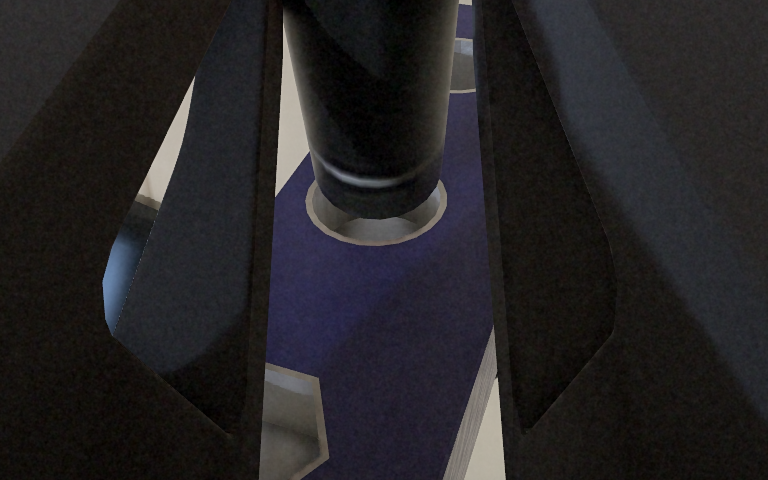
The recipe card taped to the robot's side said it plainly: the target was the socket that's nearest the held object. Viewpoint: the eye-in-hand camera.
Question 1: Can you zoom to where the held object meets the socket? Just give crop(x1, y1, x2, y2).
crop(180, 0, 590, 410)
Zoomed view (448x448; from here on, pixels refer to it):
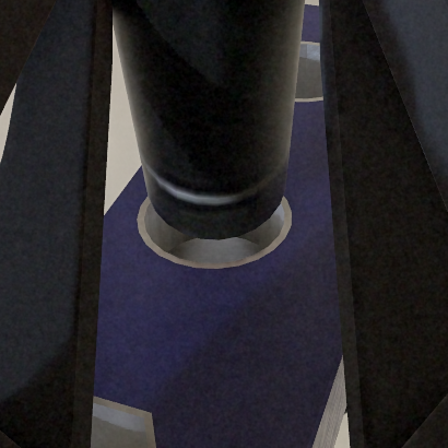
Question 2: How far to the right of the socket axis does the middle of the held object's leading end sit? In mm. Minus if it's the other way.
0.5
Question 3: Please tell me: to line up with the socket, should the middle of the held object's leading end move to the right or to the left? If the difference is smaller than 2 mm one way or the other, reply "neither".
neither
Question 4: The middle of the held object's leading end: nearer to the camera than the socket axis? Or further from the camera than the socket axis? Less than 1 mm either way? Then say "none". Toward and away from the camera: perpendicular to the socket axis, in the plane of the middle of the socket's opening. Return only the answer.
nearer
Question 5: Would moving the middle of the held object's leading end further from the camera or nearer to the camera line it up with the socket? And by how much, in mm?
further, 1.6 mm
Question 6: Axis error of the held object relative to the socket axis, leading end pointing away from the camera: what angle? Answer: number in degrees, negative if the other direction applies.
22
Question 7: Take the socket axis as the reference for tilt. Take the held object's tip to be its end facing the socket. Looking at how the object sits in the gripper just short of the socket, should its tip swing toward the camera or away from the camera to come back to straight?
Its tip should swing 22° toward the camera.
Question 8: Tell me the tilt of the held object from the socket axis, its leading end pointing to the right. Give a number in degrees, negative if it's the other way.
1
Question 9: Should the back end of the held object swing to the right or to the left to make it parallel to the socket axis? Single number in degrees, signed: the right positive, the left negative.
1
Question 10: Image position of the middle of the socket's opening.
[214, 215]
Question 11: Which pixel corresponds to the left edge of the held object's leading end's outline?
[147, 185]
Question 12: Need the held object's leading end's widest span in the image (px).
136 px
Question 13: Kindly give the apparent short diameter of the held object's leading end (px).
117 px
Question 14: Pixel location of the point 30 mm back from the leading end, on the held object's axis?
[209, 59]
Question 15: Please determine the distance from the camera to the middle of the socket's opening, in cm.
13.4 cm
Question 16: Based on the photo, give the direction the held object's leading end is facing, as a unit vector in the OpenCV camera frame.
[0.02, 0.43, 0.90]
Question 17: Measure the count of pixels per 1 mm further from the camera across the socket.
3.7
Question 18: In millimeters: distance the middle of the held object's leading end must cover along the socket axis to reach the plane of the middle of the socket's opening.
8.1 mm
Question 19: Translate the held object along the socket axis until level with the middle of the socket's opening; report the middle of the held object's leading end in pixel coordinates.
[217, 221]
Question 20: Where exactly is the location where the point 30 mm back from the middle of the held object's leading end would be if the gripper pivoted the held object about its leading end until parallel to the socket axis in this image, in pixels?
[209, 4]
